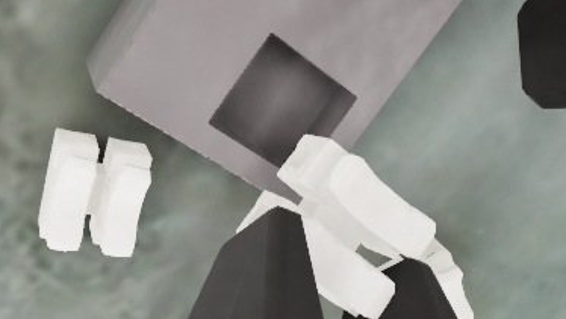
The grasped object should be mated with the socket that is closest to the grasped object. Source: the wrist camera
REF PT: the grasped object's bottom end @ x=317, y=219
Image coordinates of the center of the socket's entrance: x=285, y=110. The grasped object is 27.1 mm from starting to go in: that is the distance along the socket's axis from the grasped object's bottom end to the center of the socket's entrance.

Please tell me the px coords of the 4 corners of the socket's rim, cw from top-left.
x=271, y=31, x=358, y=97, x=297, y=180, x=207, y=123
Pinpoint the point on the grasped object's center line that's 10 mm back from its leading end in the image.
x=350, y=234
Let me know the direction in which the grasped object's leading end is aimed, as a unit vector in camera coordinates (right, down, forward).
[-0.41, -0.18, 0.89]
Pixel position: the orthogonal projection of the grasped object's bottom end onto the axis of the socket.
x=348, y=169
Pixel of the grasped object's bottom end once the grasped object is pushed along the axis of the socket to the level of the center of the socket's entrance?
x=261, y=152
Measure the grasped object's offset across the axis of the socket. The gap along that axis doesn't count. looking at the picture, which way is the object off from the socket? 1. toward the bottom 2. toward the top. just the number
1
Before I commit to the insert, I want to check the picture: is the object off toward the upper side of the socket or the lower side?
It's off toward the lower side in the picture.
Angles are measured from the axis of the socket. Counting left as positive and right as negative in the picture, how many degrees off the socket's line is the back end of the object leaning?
-5°
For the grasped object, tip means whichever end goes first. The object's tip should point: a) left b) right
b
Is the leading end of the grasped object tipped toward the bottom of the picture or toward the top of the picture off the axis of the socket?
Down
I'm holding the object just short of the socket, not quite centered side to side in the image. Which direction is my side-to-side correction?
Rightward.
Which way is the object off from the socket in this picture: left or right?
left
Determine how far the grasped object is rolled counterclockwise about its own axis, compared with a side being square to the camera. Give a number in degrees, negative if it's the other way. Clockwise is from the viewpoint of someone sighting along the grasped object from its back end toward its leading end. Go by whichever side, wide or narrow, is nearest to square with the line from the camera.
-14
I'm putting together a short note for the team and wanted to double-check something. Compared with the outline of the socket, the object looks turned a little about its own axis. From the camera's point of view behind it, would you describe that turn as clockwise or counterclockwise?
Clockwise
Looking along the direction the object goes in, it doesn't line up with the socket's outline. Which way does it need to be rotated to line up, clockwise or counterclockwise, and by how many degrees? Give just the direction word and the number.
counterclockwise 6
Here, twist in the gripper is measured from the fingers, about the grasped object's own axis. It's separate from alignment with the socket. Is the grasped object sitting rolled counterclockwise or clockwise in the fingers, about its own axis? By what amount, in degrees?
Clockwise, 15°
